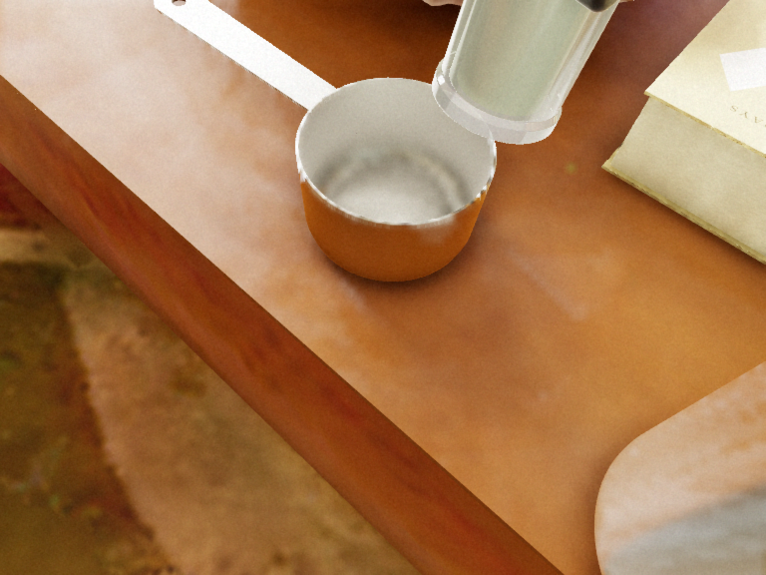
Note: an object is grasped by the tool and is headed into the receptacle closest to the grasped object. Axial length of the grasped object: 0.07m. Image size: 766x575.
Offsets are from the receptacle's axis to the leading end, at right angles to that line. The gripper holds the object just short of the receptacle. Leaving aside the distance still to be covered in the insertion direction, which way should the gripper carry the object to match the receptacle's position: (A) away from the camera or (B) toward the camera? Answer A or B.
B
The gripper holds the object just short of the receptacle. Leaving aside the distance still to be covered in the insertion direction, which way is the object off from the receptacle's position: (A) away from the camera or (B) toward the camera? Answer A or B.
A
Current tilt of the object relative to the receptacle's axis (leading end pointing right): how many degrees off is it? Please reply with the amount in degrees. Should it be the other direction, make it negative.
-8
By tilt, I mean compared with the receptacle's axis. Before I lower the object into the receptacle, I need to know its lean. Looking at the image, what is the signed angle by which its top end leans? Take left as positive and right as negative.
-8°
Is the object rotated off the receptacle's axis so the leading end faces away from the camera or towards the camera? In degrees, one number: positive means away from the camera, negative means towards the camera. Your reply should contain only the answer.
-9
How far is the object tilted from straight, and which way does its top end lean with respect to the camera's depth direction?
9 degrees, top end away from the camera
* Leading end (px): (493, 102)
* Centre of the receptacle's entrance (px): (396, 144)
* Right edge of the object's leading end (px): (554, 121)
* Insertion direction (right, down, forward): [-0.06, 0.51, 0.86]
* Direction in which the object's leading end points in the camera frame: [-0.22, 0.60, 0.77]
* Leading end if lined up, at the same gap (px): (401, 106)
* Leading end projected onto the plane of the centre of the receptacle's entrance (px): (482, 139)
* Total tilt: 12 deg
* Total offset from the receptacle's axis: 24.0 mm
